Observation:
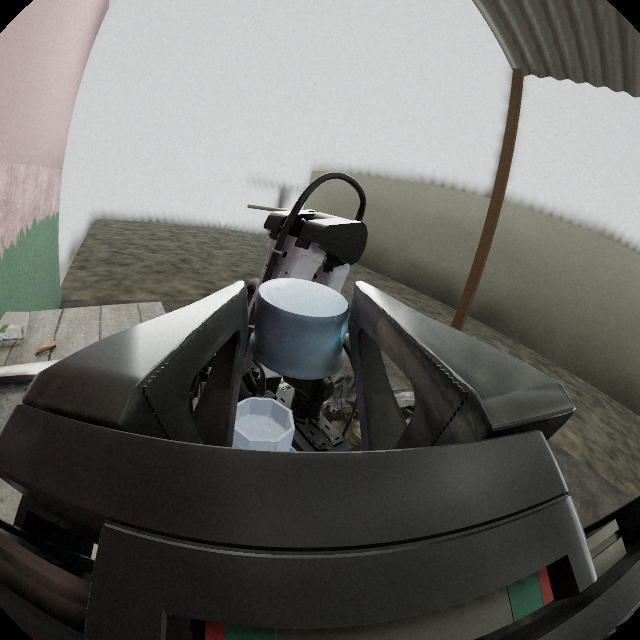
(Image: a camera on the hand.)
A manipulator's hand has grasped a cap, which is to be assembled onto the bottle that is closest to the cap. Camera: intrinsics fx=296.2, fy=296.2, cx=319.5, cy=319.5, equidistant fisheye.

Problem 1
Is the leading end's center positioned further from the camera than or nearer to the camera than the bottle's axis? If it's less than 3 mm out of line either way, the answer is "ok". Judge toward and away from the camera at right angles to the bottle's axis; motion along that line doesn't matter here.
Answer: ok
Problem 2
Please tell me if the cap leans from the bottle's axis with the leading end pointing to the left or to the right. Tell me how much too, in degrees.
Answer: Right, 1°
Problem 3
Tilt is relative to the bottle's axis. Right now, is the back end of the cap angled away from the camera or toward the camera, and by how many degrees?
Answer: Toward the camera, 5 degrees
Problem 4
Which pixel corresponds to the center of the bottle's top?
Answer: [262, 417]
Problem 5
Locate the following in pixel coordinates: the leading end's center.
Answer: [297, 349]
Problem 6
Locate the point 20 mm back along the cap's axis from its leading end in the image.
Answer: [307, 298]
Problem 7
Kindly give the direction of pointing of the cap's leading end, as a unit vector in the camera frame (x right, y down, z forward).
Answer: [-0.19, 0.87, 0.46]
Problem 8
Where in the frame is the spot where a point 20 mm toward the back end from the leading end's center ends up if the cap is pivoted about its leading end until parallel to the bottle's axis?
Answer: [308, 296]
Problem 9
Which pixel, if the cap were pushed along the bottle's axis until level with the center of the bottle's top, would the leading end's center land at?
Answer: [282, 421]
